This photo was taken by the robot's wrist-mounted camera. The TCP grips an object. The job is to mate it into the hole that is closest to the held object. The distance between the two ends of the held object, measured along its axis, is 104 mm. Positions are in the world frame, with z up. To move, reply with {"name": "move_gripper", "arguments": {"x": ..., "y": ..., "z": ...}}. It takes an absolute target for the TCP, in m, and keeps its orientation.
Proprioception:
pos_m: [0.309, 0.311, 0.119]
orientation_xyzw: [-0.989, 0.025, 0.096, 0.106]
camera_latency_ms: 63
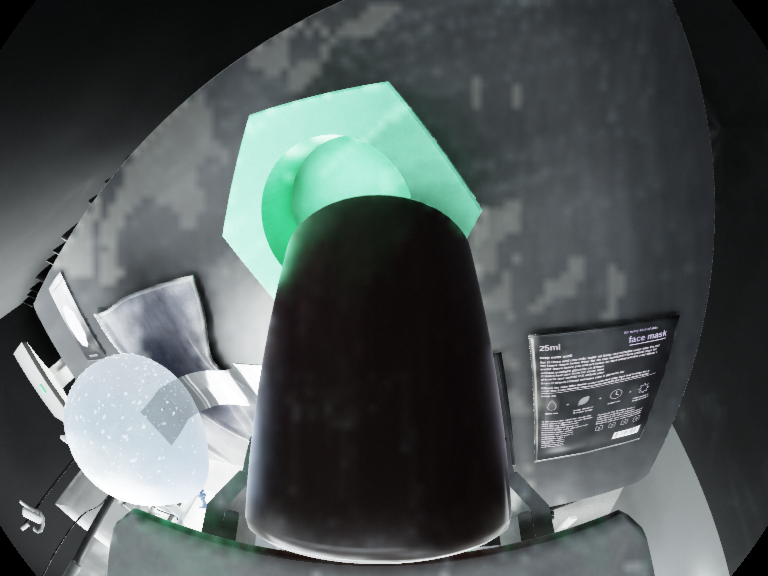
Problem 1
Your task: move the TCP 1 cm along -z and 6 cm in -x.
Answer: {"name": "move_gripper", "arguments": {"x": 0.249, "y": 0.311, "z": 0.109}}
